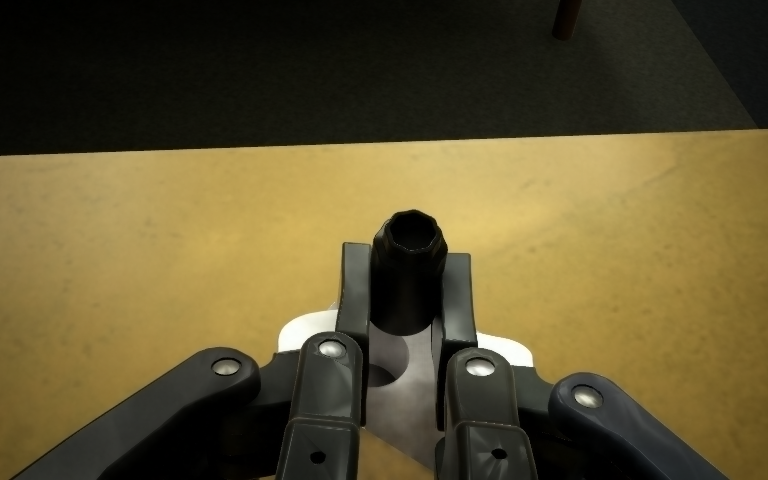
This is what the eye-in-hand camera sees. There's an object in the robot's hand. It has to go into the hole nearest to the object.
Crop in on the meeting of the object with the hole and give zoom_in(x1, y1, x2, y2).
zoom_in(260, 110, 550, 400)
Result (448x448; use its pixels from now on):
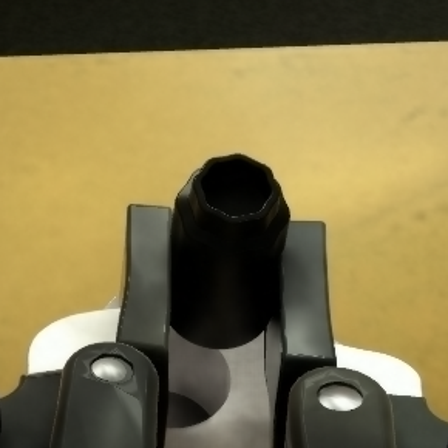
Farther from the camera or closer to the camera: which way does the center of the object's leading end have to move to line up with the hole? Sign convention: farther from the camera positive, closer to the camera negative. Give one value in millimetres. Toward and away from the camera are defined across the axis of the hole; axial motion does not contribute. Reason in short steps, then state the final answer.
Lower end at (217, 300), hole at (169, 376)
Gap along the axis ≈ 15.2 mm
Pushed straight in, it lands at (206, 361)
Its miss has a component of 20.5 px farther from the camera
Scale that way ≈ 5.15 px/mm
Offset = 20.5 / 5.15 = 4.0 mm
Answer: -4.0
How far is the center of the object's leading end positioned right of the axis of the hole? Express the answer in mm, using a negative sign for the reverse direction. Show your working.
Lower end at (217, 300), hole at (169, 376)
Gap along the axis ≈ 15.2 mm
Pushed straight in, it lands at (206, 361)
Its miss has a component of 34.7 px right
Scale that way ≈ 6.37 px/mm
Offset = 34.7 / 6.37 = 5.4 mm
Answer: 5.4
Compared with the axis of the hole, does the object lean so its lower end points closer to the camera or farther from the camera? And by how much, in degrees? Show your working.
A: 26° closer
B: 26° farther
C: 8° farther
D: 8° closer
If it were straight, the object would be seen about 40° from end-on
It's seen about 32° from end-on
Its back end leans 40 - 32 = 8° closer to the camera, so its lower end points farther from the camera
Answer: C
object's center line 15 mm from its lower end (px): (226, 245)
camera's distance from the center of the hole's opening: 21.8 cm
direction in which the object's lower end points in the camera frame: [-0.07, 0.58, 0.81]
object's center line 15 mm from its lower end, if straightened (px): (228, 234)
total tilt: 8°
